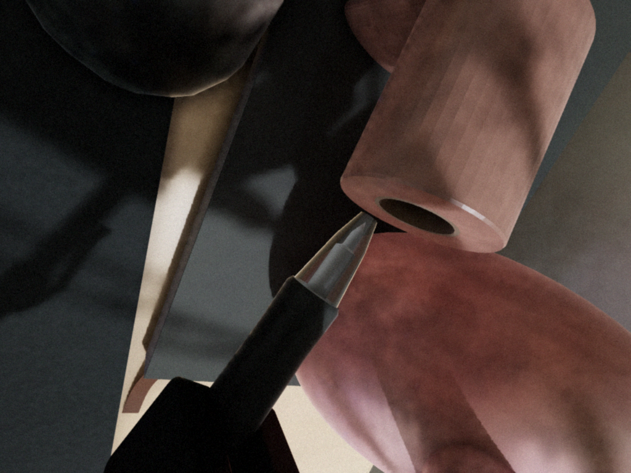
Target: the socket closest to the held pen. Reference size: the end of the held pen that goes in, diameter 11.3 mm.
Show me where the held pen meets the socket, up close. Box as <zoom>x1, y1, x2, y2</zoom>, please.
<zoom>170, 90, 530, 450</zoom>
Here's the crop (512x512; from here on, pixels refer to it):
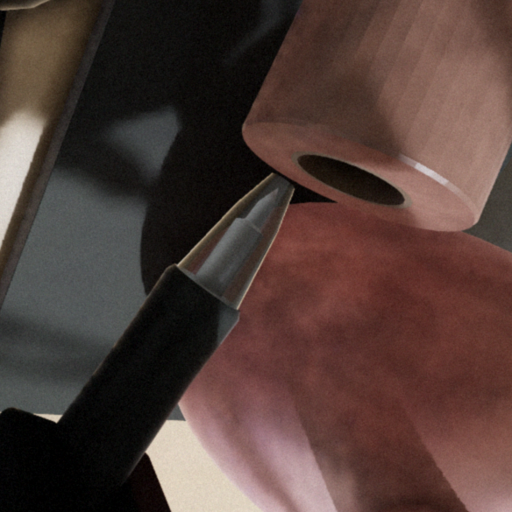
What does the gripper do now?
Swing the held pen's rear end 10° to the right, pivoting on its leading end. Shift the held pen 7.9 mm to the right and 5.4 mm away from the viewer. Then push it straight in.
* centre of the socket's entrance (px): (349, 180)
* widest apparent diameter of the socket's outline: 115 px
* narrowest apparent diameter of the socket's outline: 29 px
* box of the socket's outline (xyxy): [297, 154, 404, 205]
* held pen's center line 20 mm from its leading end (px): (193, 306)
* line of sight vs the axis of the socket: 75°
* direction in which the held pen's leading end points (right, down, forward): [0.58, -0.81, 0.05]
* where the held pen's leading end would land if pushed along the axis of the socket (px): (298, 148)
